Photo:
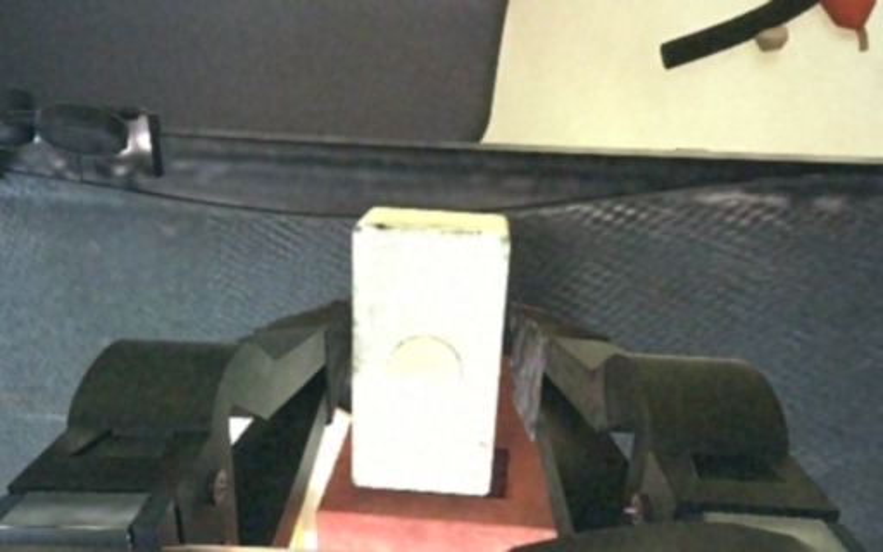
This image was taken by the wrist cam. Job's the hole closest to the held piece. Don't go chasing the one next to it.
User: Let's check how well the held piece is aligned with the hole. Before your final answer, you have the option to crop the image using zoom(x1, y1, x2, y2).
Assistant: zoom(180, 2, 730, 552)
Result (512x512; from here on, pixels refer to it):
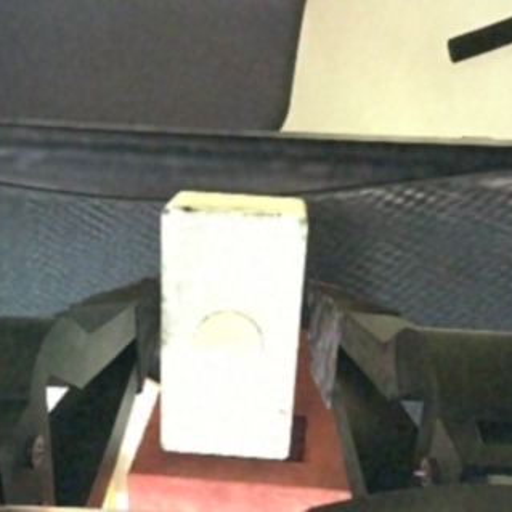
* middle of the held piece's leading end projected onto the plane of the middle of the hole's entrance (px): [227, 443]
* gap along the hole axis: 3 mm
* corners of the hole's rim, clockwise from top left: [191, 407], [307, 416], [310, 463], [179, 453]
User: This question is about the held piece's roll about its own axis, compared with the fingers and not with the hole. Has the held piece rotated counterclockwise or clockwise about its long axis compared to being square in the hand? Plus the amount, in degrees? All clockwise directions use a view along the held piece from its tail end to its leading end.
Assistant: clockwise, 4 degrees
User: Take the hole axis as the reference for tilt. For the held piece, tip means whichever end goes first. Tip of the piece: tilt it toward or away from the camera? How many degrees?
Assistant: Away, 2°
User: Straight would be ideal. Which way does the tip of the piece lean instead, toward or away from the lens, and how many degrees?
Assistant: Toward the lens, 2°
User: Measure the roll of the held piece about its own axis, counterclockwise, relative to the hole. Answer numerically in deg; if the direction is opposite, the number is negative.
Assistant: 0
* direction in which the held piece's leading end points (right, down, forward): [-0.03, 0.95, 0.30]
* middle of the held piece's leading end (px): [227, 433]
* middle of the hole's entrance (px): [246, 433]
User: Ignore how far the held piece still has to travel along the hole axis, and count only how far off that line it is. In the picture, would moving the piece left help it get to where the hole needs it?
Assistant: No
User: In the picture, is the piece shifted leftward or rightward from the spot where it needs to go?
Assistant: It's shifted leftward.
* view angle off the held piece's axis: 55 degrees
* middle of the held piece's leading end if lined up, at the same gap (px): [247, 424]
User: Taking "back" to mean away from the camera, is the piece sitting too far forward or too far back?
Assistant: too far forward
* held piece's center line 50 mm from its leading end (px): [232, 275]
